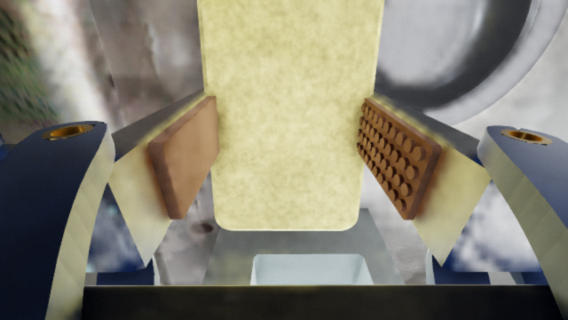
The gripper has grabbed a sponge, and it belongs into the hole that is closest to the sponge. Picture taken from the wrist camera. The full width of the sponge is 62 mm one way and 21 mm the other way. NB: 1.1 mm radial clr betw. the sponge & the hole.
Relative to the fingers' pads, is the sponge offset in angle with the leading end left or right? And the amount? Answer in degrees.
0°
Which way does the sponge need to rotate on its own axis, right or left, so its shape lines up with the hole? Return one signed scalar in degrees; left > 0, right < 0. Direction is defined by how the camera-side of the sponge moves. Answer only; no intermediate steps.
1
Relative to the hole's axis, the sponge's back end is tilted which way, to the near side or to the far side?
far side
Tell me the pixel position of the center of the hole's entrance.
(310,272)
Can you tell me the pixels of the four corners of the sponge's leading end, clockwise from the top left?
(230,209), (339,209), (351,232), (221,232)
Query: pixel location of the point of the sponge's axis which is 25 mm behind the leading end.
(287,170)
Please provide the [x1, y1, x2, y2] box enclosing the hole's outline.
[249, 254, 377, 294]
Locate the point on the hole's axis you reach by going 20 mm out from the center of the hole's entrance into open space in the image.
(313,247)
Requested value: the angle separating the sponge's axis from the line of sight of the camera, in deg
59
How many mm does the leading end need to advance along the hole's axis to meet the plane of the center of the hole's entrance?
35.7 mm
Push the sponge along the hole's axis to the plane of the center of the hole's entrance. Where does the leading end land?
(285,267)
